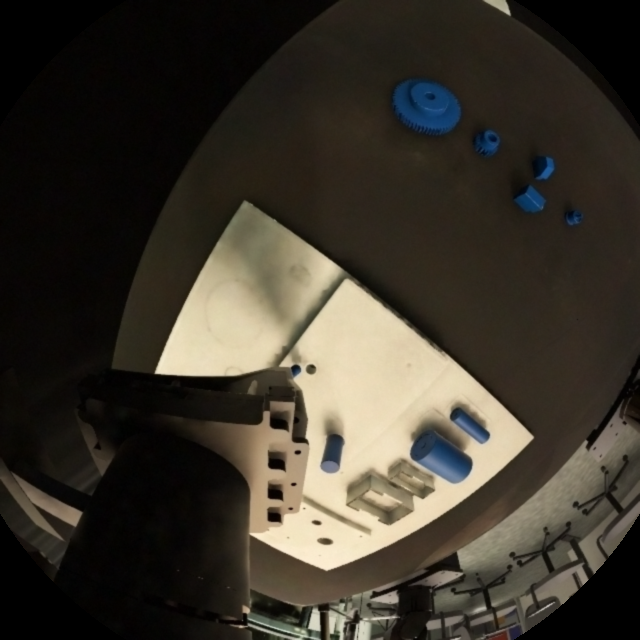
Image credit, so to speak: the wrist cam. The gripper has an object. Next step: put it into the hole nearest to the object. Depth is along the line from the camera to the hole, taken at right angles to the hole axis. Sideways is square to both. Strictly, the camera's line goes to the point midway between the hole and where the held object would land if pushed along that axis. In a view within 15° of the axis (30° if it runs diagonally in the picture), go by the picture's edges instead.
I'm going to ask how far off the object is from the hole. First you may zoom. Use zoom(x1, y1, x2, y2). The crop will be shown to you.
zoom(250, 300, 350, 400)
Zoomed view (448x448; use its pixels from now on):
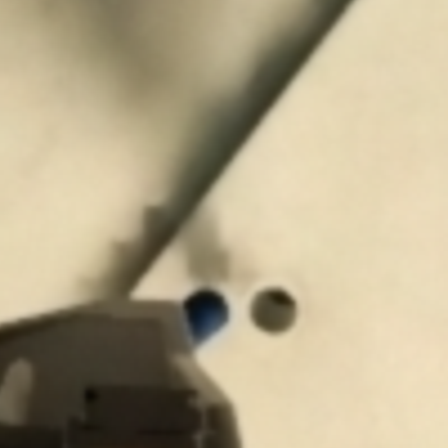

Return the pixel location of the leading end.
(209, 308)

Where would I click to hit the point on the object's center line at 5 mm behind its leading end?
(197, 318)

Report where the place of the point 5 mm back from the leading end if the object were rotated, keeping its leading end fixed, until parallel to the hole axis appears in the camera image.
(202, 319)

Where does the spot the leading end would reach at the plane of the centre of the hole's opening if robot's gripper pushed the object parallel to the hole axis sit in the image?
(218, 295)

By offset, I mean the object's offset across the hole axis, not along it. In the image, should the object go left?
No

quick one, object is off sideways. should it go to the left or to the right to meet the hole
to the right
